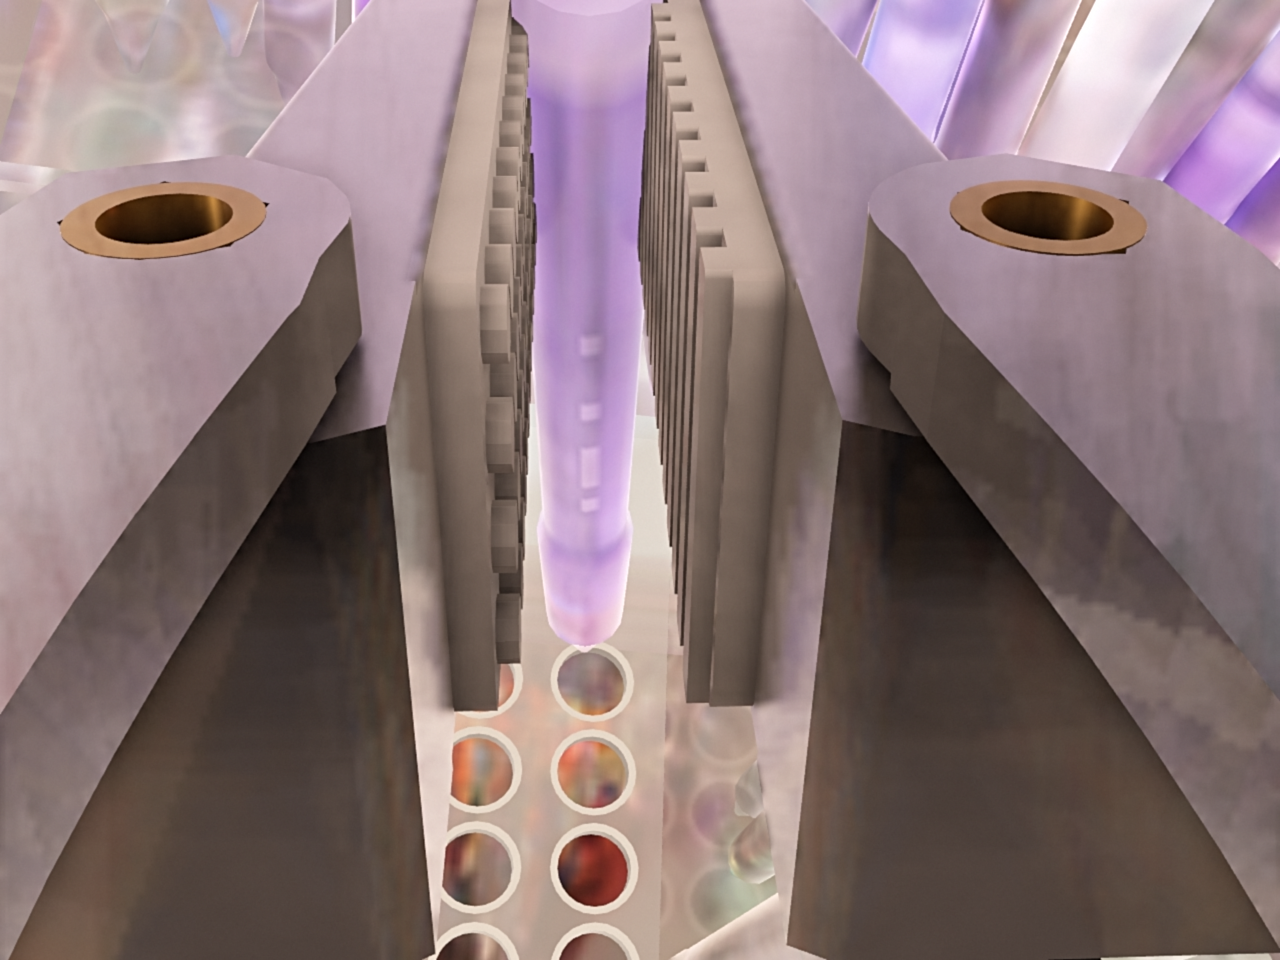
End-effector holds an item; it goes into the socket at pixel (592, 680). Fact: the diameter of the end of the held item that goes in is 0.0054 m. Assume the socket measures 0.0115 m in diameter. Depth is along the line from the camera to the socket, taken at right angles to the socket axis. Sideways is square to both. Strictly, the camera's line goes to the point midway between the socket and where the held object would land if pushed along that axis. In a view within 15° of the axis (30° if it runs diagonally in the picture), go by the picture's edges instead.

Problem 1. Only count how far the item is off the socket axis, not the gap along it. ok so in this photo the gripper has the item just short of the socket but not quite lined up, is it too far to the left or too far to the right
too far to the left
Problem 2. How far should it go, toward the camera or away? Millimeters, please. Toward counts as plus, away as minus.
-4.9 mm
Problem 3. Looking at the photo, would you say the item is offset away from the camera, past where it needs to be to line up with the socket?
No
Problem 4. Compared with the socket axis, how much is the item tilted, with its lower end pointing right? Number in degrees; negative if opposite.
8
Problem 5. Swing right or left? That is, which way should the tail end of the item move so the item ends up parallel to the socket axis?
Right
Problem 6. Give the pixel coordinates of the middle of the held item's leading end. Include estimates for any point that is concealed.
(584, 647)
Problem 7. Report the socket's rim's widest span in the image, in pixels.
71
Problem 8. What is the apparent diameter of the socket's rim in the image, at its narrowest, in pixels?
67
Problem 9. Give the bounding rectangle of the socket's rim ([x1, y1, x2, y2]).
[557, 646, 627, 715]
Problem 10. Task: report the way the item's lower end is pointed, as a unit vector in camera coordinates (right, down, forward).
[-0.04, 0.43, 0.90]
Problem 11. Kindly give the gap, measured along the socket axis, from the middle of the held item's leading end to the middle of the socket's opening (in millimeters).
25.2
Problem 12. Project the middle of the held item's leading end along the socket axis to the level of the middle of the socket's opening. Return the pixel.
(561, 696)
